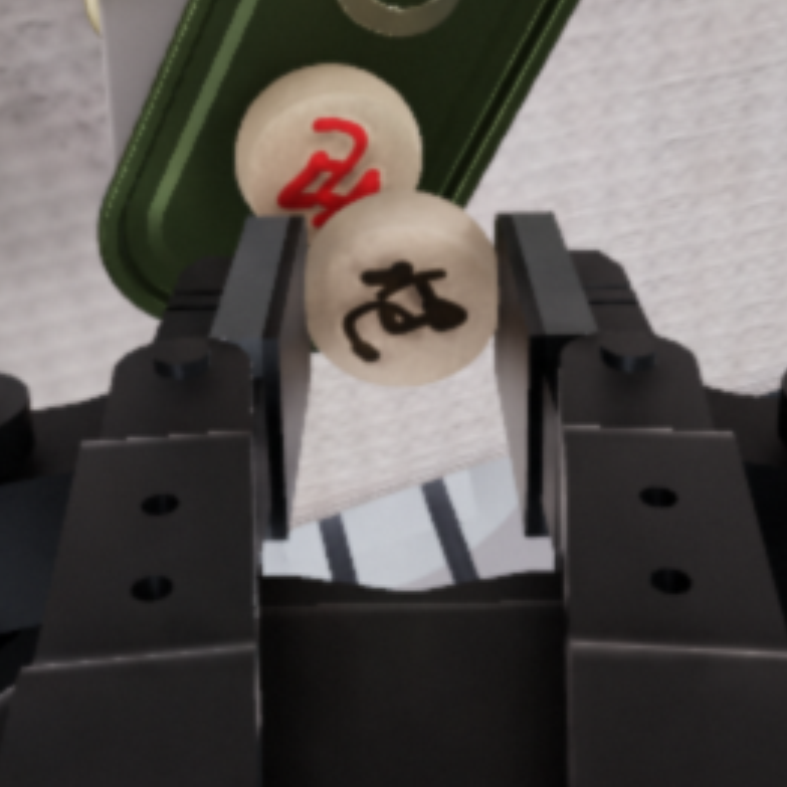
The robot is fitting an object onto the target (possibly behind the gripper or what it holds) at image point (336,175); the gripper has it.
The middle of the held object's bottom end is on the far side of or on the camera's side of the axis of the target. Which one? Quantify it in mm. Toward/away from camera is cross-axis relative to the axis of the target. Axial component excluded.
Far side, 8.1 mm
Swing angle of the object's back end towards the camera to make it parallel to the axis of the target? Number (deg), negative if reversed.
-5
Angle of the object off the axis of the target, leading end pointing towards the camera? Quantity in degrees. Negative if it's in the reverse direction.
-5
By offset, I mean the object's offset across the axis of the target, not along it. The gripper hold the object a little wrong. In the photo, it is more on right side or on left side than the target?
Right side
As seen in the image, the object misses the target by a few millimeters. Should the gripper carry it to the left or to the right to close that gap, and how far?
To the left, 3.5 mm
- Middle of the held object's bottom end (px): [401, 267]
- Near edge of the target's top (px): [306, 101]
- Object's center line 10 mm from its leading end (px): [402, 313]
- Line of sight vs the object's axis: 33 degrees
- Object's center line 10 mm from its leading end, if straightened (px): [420, 314]
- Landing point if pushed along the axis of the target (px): [379, 213]
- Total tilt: 12 degrees
